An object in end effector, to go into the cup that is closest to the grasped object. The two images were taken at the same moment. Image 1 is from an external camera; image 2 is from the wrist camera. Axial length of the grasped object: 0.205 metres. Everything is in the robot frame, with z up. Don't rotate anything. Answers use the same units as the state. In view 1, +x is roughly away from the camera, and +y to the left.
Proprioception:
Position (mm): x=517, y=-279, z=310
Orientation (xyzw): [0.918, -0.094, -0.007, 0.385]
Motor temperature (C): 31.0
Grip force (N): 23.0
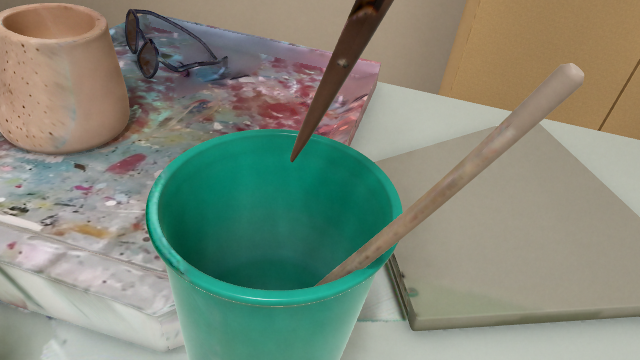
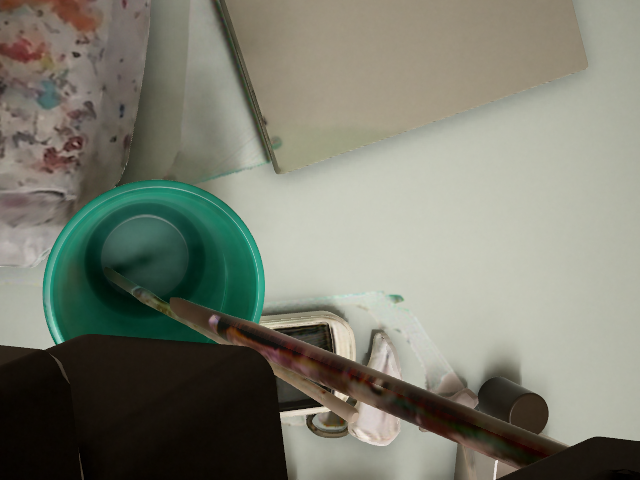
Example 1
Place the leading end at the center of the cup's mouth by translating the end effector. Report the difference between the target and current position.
x=3, y=3, z=-18
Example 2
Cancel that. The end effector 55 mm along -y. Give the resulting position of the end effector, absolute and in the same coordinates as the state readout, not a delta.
x=517, y=-334, z=310
